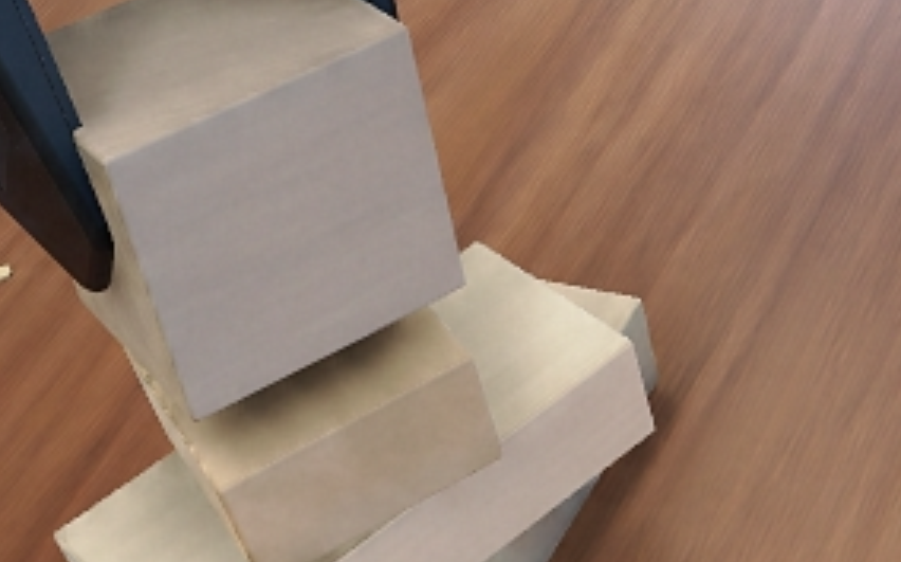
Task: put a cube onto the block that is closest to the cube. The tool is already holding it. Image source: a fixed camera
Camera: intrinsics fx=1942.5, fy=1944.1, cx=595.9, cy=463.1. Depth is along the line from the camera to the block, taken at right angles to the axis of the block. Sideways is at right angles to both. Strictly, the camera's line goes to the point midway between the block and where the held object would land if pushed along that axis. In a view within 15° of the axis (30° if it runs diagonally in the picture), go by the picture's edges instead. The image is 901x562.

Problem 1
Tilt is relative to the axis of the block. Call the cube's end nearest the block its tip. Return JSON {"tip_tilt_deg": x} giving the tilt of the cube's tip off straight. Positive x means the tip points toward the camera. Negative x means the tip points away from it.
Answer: {"tip_tilt_deg": 6}
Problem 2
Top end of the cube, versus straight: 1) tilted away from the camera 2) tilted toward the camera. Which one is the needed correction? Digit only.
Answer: 2
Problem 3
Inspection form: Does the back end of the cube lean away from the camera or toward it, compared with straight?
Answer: The back end leans 6° away from the camera.
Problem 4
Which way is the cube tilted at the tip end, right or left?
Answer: Left
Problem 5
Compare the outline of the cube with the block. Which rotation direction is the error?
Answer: Counterclockwise
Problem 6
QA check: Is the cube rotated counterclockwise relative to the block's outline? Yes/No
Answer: Yes
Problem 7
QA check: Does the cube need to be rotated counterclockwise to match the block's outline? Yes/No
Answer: No
